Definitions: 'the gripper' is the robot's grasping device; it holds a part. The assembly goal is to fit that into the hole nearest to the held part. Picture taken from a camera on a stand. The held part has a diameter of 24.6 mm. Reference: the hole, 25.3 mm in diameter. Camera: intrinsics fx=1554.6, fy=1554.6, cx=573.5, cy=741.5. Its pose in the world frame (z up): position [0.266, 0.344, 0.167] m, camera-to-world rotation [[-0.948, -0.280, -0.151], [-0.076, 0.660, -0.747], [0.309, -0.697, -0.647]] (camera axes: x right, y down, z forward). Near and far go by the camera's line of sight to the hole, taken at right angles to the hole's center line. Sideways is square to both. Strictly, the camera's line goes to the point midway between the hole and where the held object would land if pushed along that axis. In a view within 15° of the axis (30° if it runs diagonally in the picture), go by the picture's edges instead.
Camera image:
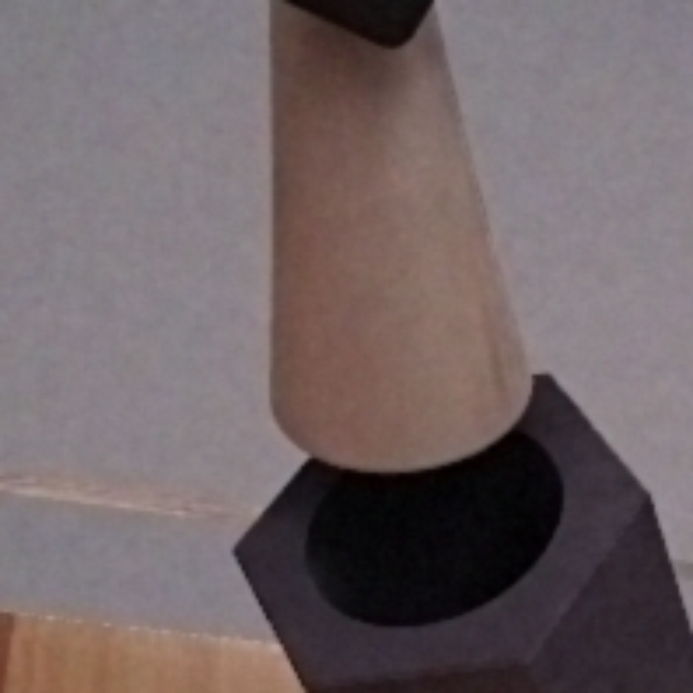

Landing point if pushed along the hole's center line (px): [424, 440]
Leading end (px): [402, 392]
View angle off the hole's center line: 47°

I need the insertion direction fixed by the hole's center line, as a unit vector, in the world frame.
[-0.51, -0.25, -0.82]
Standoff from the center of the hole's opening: 6.4 mm

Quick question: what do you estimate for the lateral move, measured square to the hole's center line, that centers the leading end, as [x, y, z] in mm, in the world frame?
[-2.7, 10.4, -1.4]

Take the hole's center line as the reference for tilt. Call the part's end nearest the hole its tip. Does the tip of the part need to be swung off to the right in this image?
Yes.

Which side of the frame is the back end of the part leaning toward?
Right

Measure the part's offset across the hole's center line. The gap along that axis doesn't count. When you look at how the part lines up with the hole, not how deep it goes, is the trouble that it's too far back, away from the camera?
Yes
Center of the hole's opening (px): [432, 519]
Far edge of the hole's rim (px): [395, 438]
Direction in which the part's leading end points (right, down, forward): [0.02, 0.65, 0.76]

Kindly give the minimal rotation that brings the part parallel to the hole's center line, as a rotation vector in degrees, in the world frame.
[-7, 12, 1]
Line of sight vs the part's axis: 54°

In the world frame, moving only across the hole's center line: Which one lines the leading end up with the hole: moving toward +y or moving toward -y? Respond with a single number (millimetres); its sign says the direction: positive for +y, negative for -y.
10.4
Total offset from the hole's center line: 10.8 mm
